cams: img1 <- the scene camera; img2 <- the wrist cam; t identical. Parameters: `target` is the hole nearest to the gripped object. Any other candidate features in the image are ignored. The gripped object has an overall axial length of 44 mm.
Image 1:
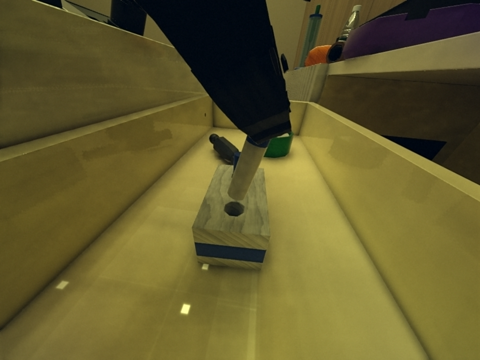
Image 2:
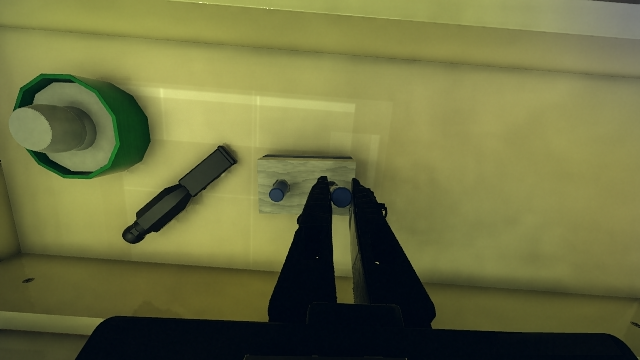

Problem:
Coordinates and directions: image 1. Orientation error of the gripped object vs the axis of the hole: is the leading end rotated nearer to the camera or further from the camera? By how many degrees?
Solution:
0°

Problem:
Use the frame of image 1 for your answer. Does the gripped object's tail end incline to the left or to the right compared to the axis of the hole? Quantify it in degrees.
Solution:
right, 14°

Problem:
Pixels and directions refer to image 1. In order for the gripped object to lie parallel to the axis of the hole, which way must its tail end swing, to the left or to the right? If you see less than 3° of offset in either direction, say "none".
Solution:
left

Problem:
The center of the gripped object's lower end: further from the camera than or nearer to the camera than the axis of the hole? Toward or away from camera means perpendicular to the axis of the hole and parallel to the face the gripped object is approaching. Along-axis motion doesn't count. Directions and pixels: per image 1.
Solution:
nearer
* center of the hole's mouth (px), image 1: (234, 208)
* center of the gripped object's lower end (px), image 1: (236, 194)
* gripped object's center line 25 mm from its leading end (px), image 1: (254, 147)
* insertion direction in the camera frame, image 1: [-0.06, 0.83, 0.56]
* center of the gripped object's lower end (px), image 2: (336, 193)
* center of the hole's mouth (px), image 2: (331, 189)
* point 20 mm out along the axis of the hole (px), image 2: (332, 198)
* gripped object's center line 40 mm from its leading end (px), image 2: (341, 196)
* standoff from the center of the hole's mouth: 11.7 mm
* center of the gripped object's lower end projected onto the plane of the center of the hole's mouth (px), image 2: (335, 188)
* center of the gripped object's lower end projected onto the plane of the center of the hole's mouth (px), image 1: (235, 211)
